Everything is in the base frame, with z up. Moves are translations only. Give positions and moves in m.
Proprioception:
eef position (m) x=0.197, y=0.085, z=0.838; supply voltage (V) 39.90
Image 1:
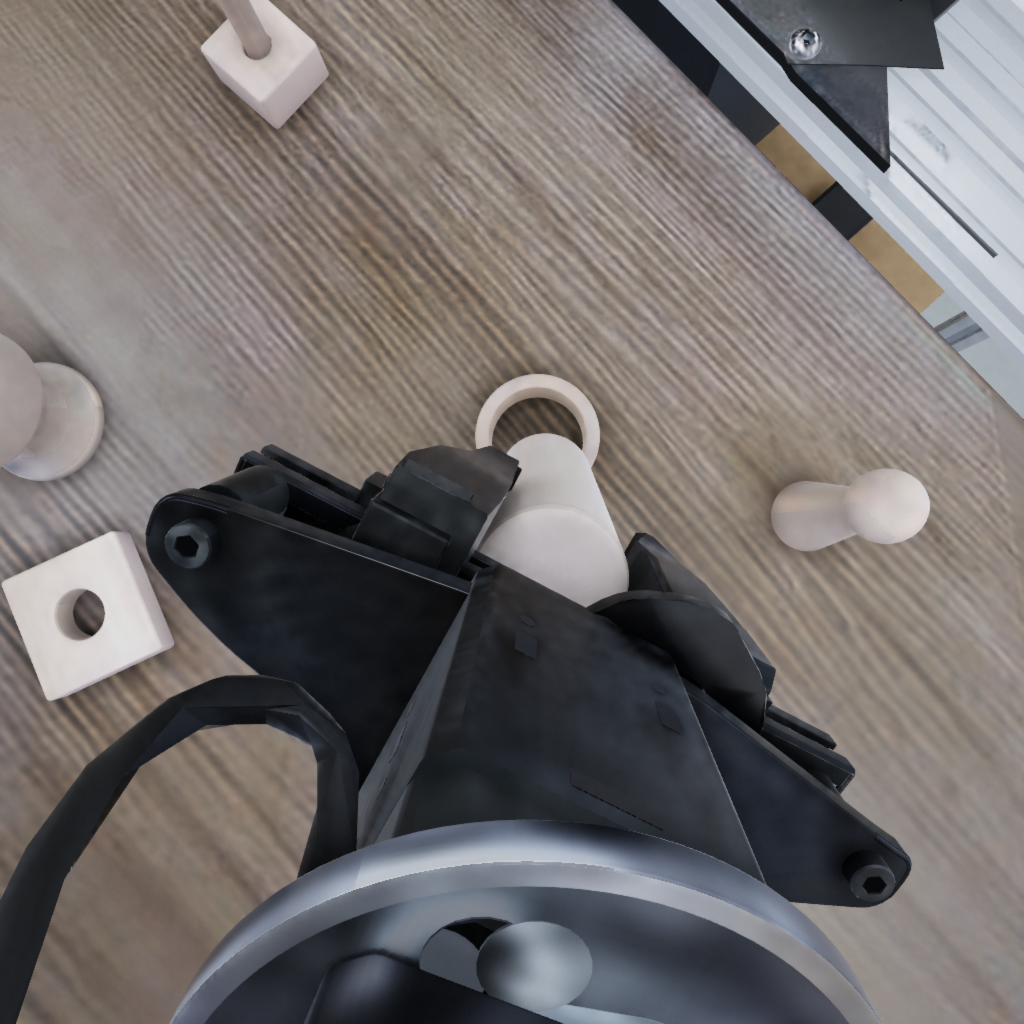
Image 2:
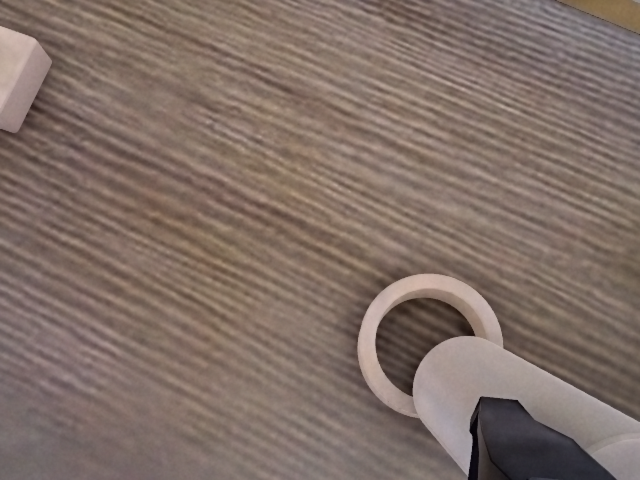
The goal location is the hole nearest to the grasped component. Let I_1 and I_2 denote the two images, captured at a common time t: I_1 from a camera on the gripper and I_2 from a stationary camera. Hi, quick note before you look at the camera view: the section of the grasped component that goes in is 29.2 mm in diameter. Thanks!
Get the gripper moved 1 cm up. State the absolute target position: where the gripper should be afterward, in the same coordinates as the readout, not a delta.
x=0.197, y=0.085, z=0.848
